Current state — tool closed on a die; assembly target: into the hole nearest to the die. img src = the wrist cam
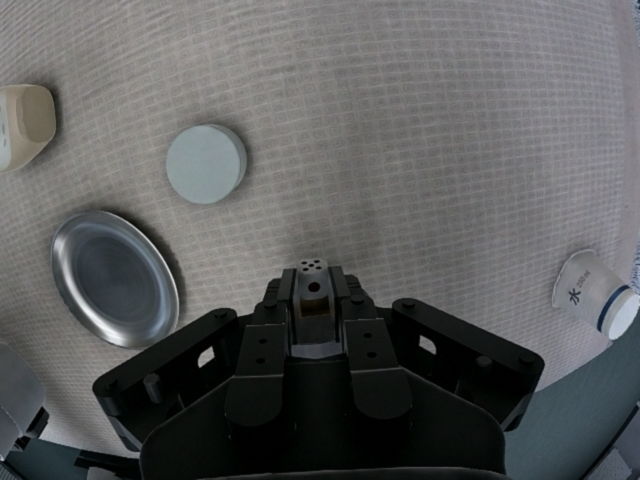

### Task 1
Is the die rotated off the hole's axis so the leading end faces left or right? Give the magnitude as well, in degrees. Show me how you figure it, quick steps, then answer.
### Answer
Leading end at [313, 291]
10 mm back along its center line: [312, 276]
If it were straight, that would be at [310, 275]
The difference has a component of 1.5 px right
At about 1.92 px/mm, that's 1.5 / 1.92 = 0.8 mm
Its rear end leans asin(0.8 / 10) = 5° that way, so its leading end points left
So: 5° left

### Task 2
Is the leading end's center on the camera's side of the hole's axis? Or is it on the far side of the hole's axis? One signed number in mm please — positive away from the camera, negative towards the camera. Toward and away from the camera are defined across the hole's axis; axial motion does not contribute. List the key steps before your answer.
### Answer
Leading end at [313, 291], hole at [314, 306]
Gap along the axis ≈ 14.7 mm
Pushed straight in, it lands at [316, 313]
Its miss has a component of 7.5 px towards the camera
Scale that way ≈ 0.99 px/mm
Offset = 7.5 / 0.99 = 7.6 mm
So: -7.6

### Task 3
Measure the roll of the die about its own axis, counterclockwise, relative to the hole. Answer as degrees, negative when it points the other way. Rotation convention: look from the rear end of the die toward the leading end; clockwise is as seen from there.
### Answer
6

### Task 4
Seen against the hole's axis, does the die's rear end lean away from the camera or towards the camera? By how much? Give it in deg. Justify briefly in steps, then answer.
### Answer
If it were straight, the die would be seen about 59° from end-on
It's seen about 55° from end-on
Its rear end leans 59 - 55 = 4° towards the camera, so its leading end points away from the camera
So: 4° towards
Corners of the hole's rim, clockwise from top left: [299, 299], [329, 295], [331, 313], [298, 317]
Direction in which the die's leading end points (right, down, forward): [0.04, 0.90, 0.43]
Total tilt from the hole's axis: 6°
